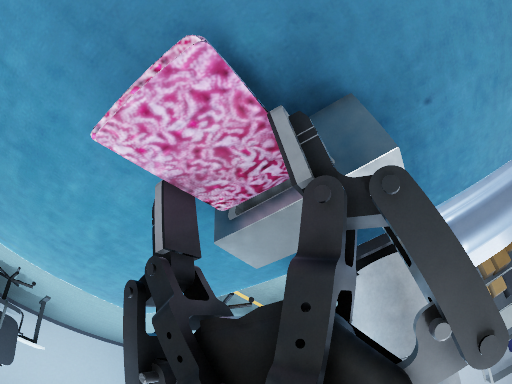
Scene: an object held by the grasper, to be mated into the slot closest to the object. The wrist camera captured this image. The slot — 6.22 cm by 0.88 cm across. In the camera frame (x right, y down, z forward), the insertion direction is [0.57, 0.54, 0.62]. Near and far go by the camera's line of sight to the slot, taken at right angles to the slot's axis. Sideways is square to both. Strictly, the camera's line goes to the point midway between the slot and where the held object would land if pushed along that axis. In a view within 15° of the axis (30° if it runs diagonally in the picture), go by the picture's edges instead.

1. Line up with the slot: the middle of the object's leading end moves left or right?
Right

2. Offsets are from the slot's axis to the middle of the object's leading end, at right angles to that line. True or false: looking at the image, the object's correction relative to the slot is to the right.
True

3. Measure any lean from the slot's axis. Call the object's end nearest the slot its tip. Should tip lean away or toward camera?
toward

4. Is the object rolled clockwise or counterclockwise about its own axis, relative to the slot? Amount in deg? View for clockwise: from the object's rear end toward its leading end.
0.9° clockwise
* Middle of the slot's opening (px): (276, 188)
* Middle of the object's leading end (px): (262, 187)
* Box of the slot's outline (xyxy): [234, 158, 325, 216]
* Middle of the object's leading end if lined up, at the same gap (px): (269, 180)
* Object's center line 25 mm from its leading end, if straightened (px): (235, 160)
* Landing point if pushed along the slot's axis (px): (270, 195)
